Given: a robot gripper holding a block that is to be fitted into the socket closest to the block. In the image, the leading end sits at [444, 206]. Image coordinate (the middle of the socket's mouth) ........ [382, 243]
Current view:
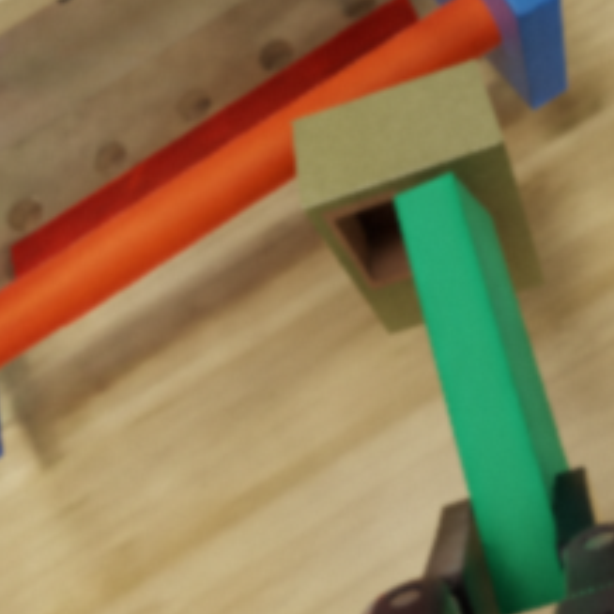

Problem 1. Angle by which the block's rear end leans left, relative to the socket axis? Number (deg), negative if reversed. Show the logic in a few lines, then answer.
Leading end at [444, 206]
50 mm back along its center line: [501, 405]
If it were straight, that would be at [493, 388]
The difference has a component of 7.4 px right
At about 4.79 px/mm, that's 7.4 / 4.79 = 1.5 mm
Its rear end leans asin(1.5 / 50) = 2° that way, so its leading end points left
Final answer: -2

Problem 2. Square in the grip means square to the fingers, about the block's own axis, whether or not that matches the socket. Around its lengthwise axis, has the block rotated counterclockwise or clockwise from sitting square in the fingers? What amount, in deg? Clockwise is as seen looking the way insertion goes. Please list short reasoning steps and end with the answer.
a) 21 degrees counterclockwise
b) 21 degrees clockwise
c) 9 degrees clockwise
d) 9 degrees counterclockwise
Across its leading end, its midline runs from [417, 217] to [472, 194]
Square in the fingers, that would run from [415, 216] to [474, 196]
So it's rolled about 9° counterclockwise
Final answer: d

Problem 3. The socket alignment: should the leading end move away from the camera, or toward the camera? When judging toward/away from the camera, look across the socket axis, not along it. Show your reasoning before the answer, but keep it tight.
Leading end at [444, 206], socket at [382, 243]
Gap along the axis ≈ 8.2 mm
Pushed straight in, it lands at [438, 182]
Its miss has a component of 48.1 px toward the camera
Scale that way ≈ 2.57 px/mm
Offset = 48.1 / 2.57 = 18.7 mm
Final answer: away

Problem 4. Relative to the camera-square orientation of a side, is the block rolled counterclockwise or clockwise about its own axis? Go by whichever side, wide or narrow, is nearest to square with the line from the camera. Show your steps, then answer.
Across its leading end, its midline runs from [417, 217] to [472, 194]
Square to the camera, that would run from [414, 214] to [474, 198]
So it's rolled about 15° counterclockwise
Final answer: counterclockwise

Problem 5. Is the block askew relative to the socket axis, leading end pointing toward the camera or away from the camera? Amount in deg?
toward, 14 degrees

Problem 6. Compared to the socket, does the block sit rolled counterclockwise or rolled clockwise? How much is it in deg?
counterclockwise, 10 degrees

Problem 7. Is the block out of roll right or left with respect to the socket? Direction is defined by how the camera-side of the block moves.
left
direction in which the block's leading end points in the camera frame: [-0.27, -0.89, 0.37]
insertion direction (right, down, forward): [-0.24, -0.78, 0.58]
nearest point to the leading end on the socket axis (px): [387, 267]
